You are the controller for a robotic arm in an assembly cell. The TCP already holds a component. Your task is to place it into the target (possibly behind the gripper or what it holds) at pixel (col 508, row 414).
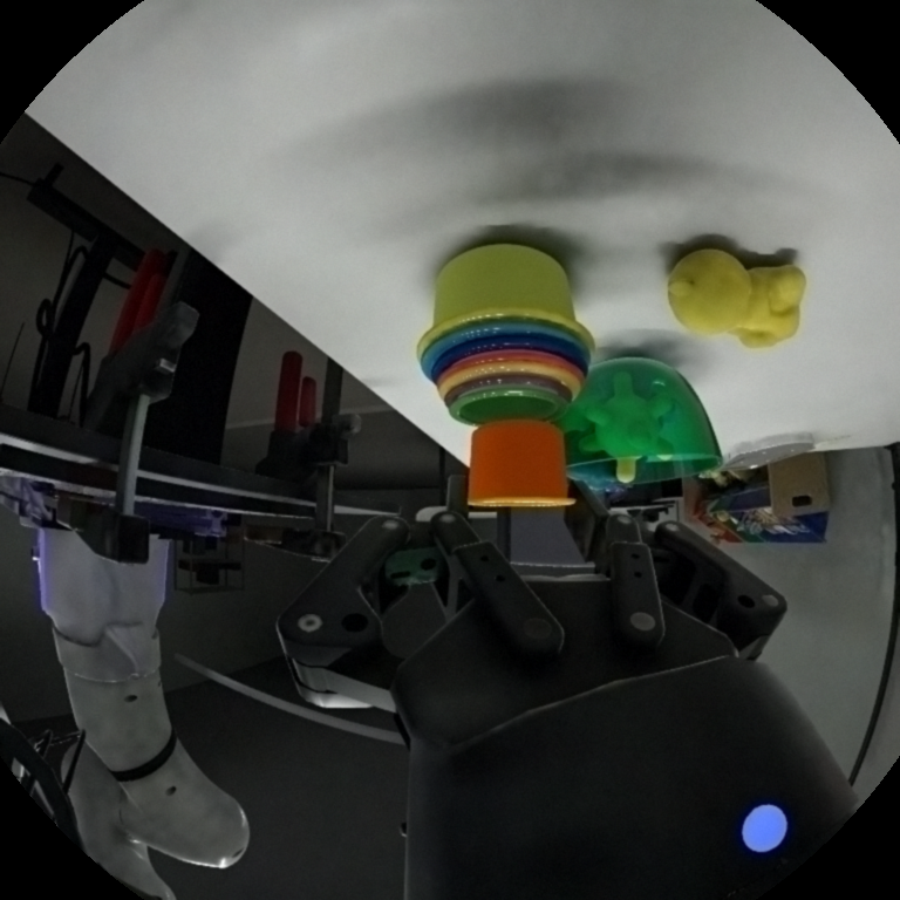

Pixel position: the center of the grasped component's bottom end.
[517, 429]
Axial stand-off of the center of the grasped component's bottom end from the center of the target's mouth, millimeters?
7 mm
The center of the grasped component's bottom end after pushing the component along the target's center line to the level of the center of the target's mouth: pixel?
[516, 415]
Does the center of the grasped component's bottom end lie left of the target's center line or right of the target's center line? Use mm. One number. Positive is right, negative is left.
4
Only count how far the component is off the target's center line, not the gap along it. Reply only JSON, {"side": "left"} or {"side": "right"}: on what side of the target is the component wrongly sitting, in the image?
{"side": "right"}
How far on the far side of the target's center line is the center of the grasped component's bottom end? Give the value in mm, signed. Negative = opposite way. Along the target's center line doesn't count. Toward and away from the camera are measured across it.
2
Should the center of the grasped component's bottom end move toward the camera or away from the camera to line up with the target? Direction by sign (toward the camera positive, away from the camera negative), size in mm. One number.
2
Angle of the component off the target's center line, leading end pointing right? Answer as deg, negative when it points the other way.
1.1
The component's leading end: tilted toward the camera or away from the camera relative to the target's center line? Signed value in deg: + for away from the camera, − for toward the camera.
-1.9
